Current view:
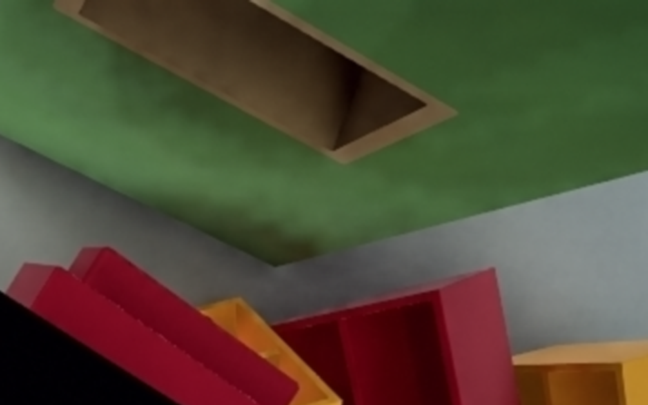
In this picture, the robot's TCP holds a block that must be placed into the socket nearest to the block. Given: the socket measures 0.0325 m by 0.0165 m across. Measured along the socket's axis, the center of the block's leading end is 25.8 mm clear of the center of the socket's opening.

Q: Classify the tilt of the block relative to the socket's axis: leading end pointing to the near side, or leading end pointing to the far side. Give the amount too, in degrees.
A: 4° to the near side
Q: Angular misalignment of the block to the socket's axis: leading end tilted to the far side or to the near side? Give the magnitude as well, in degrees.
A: 4° to the near side
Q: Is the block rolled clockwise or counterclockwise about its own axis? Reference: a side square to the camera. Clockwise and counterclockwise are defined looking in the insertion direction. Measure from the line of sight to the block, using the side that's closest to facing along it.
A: Clockwise
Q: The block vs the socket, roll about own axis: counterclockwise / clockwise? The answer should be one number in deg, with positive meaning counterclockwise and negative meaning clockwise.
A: -4
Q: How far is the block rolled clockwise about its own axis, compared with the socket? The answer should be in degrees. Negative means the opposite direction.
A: 4
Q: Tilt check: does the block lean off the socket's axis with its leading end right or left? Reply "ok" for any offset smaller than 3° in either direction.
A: Right
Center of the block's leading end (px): (194, 314)
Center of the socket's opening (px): (244, 57)
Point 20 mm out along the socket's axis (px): (173, 244)
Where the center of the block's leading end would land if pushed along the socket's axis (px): (286, 74)
